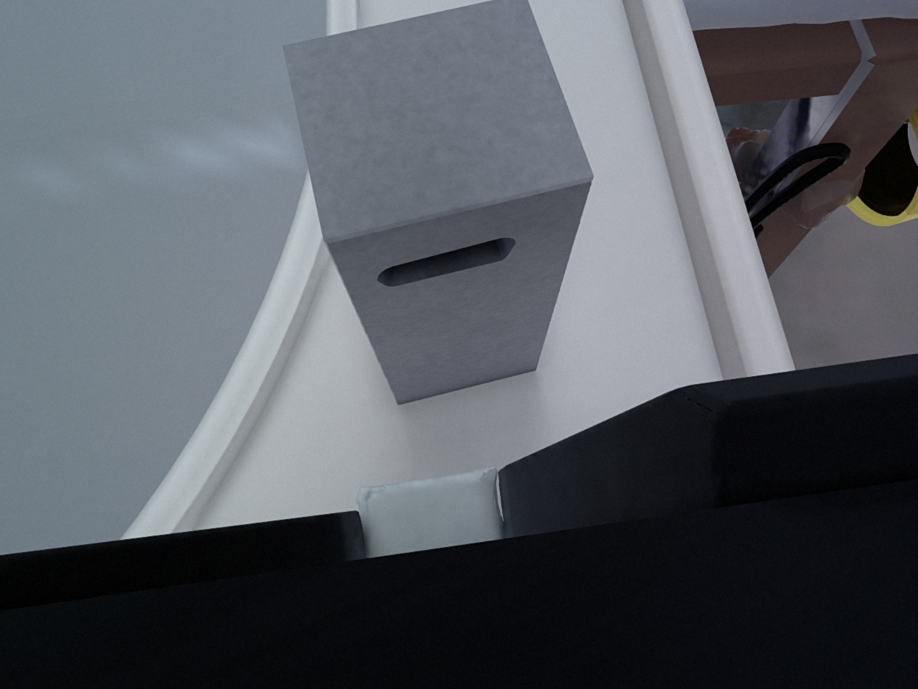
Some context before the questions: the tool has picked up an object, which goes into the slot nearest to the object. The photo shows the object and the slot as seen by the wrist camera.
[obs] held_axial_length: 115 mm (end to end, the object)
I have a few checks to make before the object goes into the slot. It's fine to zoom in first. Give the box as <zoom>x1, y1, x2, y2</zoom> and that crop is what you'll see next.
<zoom>90, 189, 590, 689</zoom>
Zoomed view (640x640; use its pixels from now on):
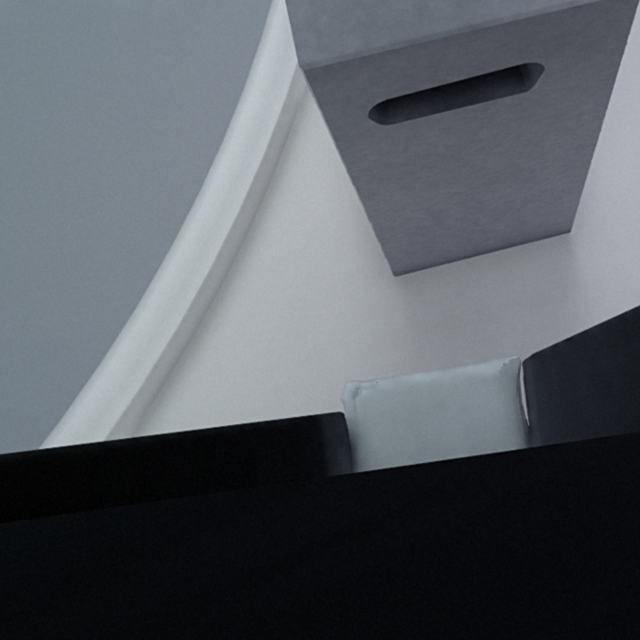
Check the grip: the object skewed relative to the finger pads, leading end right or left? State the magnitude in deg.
0 degrees
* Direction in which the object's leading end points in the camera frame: [-0.13, -0.91, 0.40]
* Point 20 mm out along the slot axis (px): (494, 233)
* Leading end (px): (429, 366)
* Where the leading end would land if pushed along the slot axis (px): (372, 124)
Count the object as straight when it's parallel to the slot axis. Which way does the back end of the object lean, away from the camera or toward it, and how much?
Toward the camera, 4 degrees.
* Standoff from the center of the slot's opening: 33.7 mm
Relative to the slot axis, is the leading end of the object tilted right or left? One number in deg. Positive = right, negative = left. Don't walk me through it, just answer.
6
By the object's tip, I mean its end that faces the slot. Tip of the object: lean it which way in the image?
Left
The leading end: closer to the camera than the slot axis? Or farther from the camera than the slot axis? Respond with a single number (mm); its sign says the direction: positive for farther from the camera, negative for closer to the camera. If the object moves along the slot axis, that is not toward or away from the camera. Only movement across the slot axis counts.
2.4
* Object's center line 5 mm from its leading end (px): (434, 407)
